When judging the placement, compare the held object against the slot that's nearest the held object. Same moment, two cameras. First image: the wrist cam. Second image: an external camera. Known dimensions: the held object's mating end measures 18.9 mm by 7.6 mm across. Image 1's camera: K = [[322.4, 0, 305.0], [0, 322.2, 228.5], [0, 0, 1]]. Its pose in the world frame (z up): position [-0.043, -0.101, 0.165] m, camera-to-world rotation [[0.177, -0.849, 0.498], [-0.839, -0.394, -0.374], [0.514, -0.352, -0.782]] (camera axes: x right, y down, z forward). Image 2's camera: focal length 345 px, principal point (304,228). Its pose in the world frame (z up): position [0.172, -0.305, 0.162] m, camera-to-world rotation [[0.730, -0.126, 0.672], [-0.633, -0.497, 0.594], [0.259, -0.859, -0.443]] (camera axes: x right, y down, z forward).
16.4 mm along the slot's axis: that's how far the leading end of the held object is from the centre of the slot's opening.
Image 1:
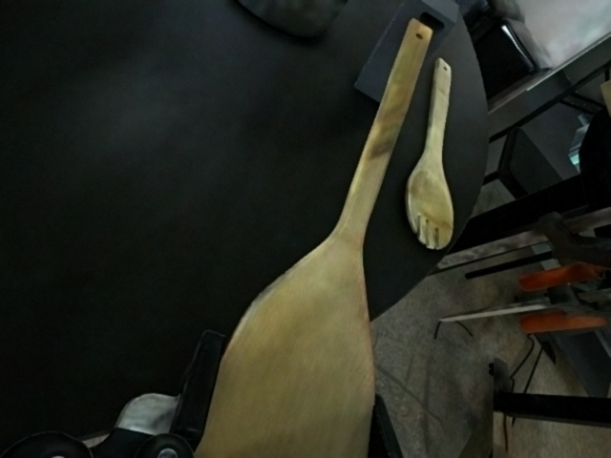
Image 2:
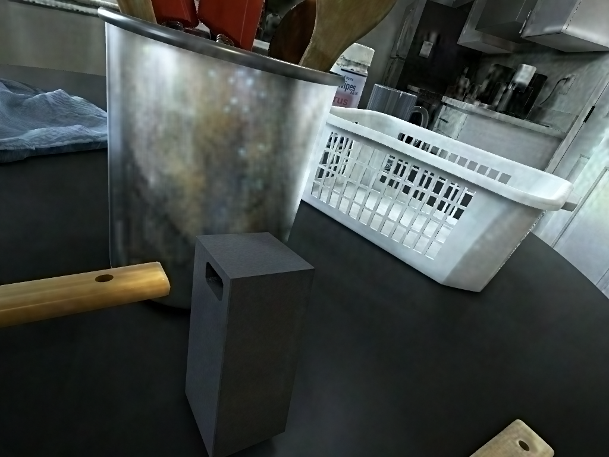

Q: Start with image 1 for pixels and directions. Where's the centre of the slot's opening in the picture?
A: (431,23)
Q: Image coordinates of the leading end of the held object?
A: (420,27)
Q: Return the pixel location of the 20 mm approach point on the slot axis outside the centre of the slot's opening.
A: (428,34)
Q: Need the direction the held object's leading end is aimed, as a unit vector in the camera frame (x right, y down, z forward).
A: [0.34, -0.79, 0.50]
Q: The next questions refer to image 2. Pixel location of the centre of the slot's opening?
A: (213,280)
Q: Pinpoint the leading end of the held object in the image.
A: (165,277)
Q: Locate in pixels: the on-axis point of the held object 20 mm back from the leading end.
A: (105,287)
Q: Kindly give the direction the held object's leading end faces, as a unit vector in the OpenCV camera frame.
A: [0.84, -0.10, 0.54]
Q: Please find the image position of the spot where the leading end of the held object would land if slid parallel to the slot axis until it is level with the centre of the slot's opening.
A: (208,272)
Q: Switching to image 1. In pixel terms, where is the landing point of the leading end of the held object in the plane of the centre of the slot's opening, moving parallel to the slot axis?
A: (423,18)
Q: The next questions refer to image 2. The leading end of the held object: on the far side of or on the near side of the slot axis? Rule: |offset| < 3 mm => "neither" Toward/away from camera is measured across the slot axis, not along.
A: far side
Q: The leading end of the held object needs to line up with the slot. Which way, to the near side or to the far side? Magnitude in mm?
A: near side, 6 mm
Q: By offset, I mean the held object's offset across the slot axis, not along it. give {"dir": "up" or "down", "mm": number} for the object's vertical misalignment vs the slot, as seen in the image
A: {"dir": "up", "mm": 4}
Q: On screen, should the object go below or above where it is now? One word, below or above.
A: below
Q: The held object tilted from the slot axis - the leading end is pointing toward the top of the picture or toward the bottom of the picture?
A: up
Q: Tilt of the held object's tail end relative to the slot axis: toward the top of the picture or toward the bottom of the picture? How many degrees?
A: down, 3 degrees
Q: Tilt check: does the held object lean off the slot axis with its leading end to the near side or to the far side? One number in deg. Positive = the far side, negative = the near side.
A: -2
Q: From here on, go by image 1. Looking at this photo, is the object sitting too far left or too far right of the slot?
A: It's sitting too far left.
